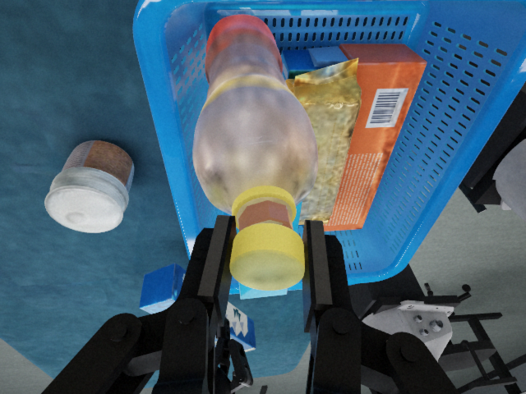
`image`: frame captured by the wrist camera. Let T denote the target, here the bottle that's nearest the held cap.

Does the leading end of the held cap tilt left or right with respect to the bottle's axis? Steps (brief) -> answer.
Leading end at (268, 244)
10 mm back along its center line: (267, 264)
If it were straight, that would be at (271, 265)
The difference has a component of 3.7 px left
At about 2.54 px/mm, that's 3.7 / 2.54 = 1.5 mm
Its tail end leans asin(1.5 / 10) = 9° that way, so its leading end points right
Answer: right
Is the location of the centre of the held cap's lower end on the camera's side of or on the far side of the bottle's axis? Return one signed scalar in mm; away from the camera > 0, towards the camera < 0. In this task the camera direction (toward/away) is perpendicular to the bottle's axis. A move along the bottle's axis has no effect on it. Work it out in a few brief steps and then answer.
Leading end at (268, 244), bottle at (267, 235)
Gap along the axis ≈ 6.4 mm
Pushed straight on, it lands at (266, 232)
Its miss has a component of 3.3 px towards the camera
Scale that way ≈ 1.41 px/mm
Offset = 3.3 / 1.41 = 2.3 mm
Answer: -2.3
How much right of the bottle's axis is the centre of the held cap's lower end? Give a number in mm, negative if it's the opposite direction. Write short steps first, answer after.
Leading end at (268, 244), bottle at (267, 235)
Gap along the axis ≈ 6.4 mm
Pushed straight on, it lands at (266, 232)
Its miss has a component of 0.1 px left
Scale that way ≈ 2.31 px/mm
Offset = 0.1 / 2.31 = 0.0 mm
Answer: 0.0
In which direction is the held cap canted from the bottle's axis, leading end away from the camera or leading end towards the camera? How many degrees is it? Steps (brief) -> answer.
Leading end at (268, 244)
10 mm back along its center line: (267, 264)
If it were straight, that would be at (271, 265)
The difference has a component of 0.3 px towards the camera
At about 1.37 px/mm, that's 0.3 / 1.37 = 0.2 mm
Its tail end leans asin(0.2 / 10) = 1° that way, so its leading end points away from the camera
Answer: 1 deg away
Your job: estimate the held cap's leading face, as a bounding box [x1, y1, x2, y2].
[233, 221, 303, 263]
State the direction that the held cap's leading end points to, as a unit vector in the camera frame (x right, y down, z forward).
[0.05, -0.70, 0.71]
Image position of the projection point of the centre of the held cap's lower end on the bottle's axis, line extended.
(268, 247)
